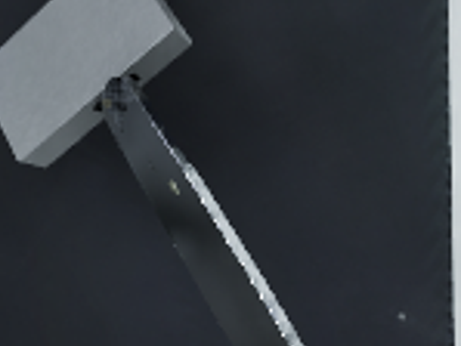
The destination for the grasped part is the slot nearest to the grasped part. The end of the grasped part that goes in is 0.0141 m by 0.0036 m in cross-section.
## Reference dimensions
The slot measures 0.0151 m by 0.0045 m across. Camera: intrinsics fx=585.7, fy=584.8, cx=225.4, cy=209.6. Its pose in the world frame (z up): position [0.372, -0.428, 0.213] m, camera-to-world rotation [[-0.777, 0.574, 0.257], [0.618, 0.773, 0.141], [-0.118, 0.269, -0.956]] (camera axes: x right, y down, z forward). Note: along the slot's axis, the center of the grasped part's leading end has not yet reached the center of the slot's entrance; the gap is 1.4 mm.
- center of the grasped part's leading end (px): [111, 85]
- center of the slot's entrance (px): [116, 93]
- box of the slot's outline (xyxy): [91, 72, 142, 113]
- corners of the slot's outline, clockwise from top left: [91, 108], [133, 72], [142, 78], [101, 113]
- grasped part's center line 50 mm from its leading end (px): [208, 245]
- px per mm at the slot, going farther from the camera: 2.1
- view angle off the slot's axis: 57°
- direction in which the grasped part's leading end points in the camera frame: [-0.51, -0.80, 0.33]
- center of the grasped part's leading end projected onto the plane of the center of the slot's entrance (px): [108, 81]
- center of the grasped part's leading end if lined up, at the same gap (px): [118, 97]
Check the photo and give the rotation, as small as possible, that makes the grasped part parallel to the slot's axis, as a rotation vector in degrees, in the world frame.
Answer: [-1, 1, -1]
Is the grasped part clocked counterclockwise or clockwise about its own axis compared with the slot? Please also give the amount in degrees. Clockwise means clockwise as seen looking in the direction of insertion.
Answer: counterclockwise, 23°
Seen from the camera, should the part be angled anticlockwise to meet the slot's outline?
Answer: No
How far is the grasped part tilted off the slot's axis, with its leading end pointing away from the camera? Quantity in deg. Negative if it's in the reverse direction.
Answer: 1
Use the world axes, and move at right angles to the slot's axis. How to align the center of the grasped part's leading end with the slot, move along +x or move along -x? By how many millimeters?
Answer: +x, 2 mm
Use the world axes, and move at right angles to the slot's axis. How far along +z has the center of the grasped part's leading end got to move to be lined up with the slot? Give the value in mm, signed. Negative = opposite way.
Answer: -6
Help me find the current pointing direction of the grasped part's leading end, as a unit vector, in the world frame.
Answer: [0.02, -0.88, -0.47]
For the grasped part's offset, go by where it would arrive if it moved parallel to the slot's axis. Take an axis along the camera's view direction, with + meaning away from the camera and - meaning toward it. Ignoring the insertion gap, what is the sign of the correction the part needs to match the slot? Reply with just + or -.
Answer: +
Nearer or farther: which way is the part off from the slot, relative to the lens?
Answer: Nearer
